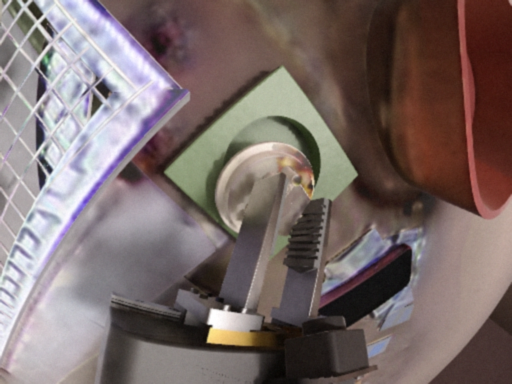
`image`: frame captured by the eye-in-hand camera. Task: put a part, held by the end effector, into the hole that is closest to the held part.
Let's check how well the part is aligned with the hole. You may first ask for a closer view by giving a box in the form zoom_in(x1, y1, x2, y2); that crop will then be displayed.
zoom_in(150, 80, 410, 340)
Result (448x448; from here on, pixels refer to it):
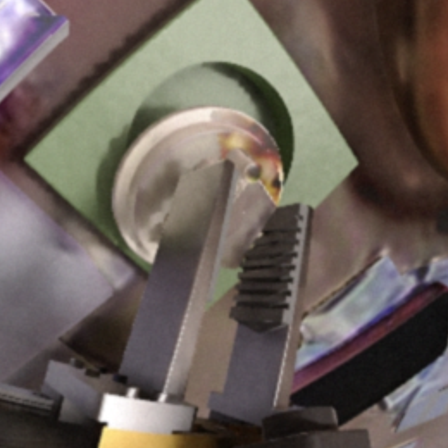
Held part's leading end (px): (200, 191)
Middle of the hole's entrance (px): (215, 152)
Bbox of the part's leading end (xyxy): [112, 104, 277, 265]
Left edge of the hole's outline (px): (125, 157)
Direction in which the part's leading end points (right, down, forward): [-0.31, -0.42, 0.85]
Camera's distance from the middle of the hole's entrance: 16.5 cm
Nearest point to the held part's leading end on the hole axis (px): (222, 156)
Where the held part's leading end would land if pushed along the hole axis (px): (194, 186)
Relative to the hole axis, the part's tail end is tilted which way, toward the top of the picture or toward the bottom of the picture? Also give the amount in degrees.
8 deg down
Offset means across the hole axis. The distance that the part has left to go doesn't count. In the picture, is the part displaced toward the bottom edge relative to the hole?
Yes
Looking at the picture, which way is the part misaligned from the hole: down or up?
Down
